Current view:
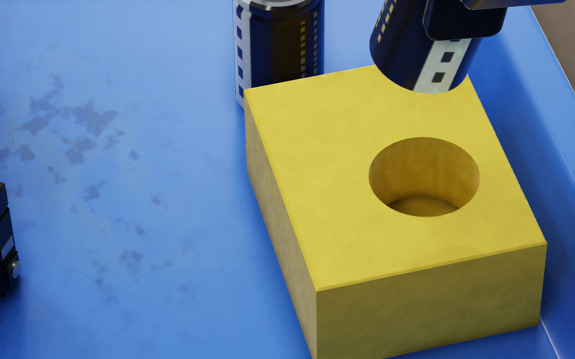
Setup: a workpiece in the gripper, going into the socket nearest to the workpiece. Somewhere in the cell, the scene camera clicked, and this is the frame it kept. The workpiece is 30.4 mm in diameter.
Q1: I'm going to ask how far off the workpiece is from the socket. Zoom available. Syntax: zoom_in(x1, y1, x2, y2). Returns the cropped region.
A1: zoom_in(250, 0, 550, 300)
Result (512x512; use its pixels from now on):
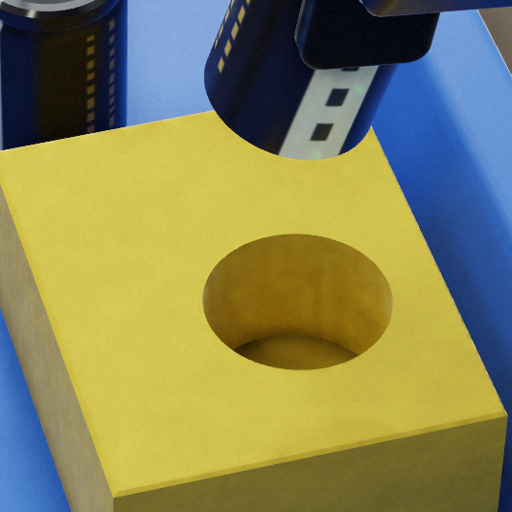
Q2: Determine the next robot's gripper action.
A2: Swing the workpiece's tail end 15° left and 4° away from the camera, pivoting on its bottom. Shift the workpiece 3.3 mm right and 9.9 mm toward the camera. Then slide it straight in.
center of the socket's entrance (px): x=297, y=300
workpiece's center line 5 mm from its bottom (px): x=295, y=77
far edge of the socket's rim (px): x=300, y=233
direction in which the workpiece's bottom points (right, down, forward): [-0.24, 0.61, 0.76]
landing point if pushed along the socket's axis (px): x=281, y=260
